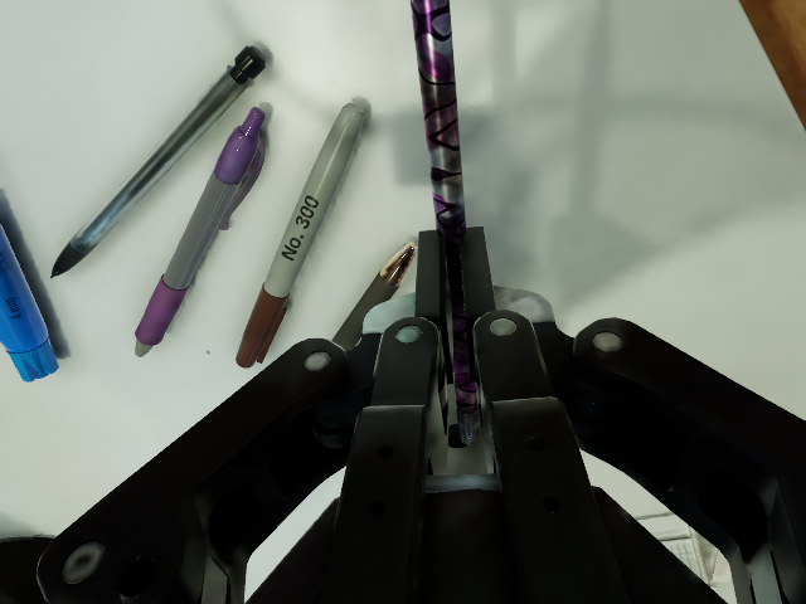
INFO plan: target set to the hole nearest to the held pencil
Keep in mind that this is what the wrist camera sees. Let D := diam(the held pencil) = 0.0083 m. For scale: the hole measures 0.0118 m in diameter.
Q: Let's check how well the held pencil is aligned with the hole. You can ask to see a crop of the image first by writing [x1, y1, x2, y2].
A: [420, 360, 550, 490]
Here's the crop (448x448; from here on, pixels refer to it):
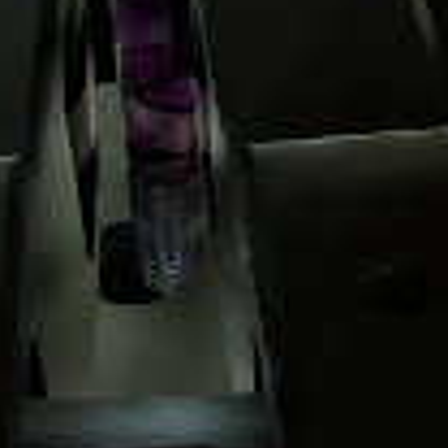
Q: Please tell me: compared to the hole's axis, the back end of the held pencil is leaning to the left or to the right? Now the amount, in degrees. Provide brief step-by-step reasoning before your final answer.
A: Leading end at (176, 270)
30 mm back along its center line: (158, 79)
If it were straight, that would be at (155, 64)
The difference has a component of 1.2 px to the right
At about 10.22 px/mm, that's 1.2 / 10.22 = 0.1 mm
Its back end leans asin(0.1 / 30) = 0° that way
=> 0°
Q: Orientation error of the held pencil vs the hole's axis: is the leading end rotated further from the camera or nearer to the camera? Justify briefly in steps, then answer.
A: Leading end at (176, 270)
30 mm back along its center line: (158, 79)
If it were straight, that would be at (155, 64)
The difference has a component of 14.3 px nearer to the camera
At about 7.13 px/mm, that's 14.3 / 7.13 = 2.0 mm
Its back end leans asin(2.0 / 30) = 4° that way, so its leading end points further from the camera
=> further
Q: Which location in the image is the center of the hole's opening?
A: (131, 262)
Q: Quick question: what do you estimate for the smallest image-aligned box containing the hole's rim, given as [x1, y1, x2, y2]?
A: [77, 220, 185, 305]
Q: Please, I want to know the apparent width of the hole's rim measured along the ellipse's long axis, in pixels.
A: 108
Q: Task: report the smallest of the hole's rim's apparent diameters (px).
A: 85
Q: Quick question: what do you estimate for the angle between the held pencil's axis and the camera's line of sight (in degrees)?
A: 37
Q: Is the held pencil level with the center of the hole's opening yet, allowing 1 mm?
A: yes
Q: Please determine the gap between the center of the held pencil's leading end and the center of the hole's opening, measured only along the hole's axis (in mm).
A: 0.4
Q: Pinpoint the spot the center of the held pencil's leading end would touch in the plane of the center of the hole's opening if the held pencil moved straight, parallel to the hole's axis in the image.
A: (176, 272)
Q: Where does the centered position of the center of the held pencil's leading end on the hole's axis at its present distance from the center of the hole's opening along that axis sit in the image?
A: (131, 260)
